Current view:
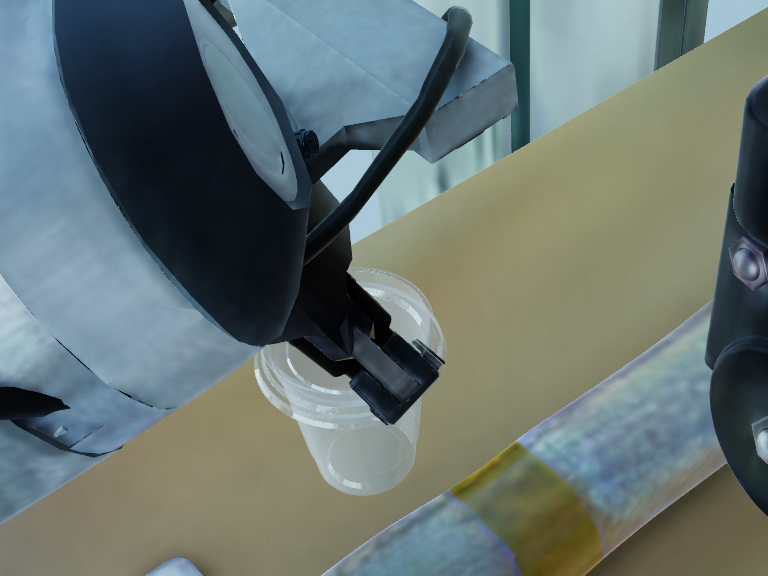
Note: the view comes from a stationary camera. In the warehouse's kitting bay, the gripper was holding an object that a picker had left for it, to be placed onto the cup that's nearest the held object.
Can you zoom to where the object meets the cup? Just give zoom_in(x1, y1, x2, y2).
zoom_in(160, 226, 510, 576)
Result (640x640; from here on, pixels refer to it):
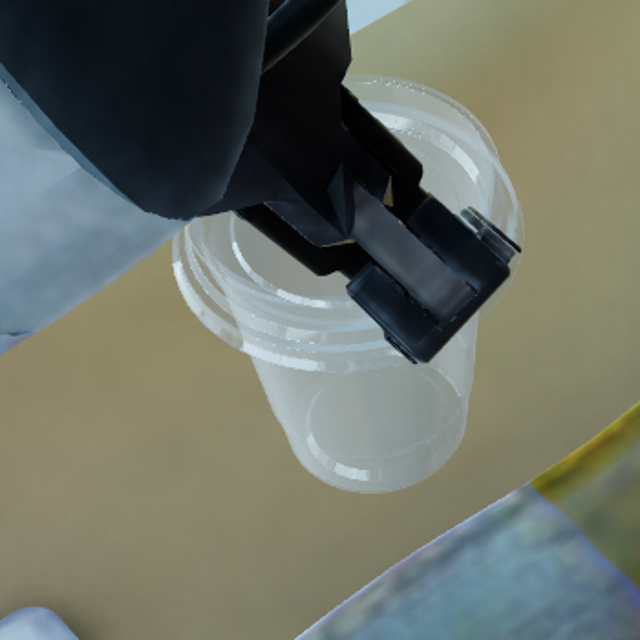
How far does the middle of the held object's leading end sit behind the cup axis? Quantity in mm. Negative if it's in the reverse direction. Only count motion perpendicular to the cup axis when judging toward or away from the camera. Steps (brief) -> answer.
Leading end at [347, 235], cup at [340, 182]
Gap along the axis ≈ 5.1 mm
Pushed straight on, it lands at [349, 248]
Its miss has a component of 66.2 px toward the viewer
Scale that way ≈ 2.58 px/mm
Offset = 66.2 / 2.58 = 25.7 mm
So: -25.7
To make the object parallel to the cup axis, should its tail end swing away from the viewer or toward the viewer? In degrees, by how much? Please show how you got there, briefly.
If it were straight, the object would be seen about 44° from end-on
It's seen about 43° from end-on
Its tail end leans 44 - 43 = 1° toward the viewer, so its leading end points away from the viewer
So: 1° away
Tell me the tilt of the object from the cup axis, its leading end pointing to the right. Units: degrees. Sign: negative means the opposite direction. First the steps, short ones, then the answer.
Leading end at [347, 235]
10 mm back along its center line: [344, 209]
If it were straight, that would be at [343, 209]
The difference has a component of 1.1 px to the right
At about 3.74 px/mm, that's 1.1 / 3.74 = 0.3 mm
Its tail end leans asin(0.3 / 10) = 2° that way, so its leading end points to the left
So: -2
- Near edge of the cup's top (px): [359, 302]
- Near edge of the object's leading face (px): [368, 371]
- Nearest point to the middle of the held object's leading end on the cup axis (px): [338, 169]
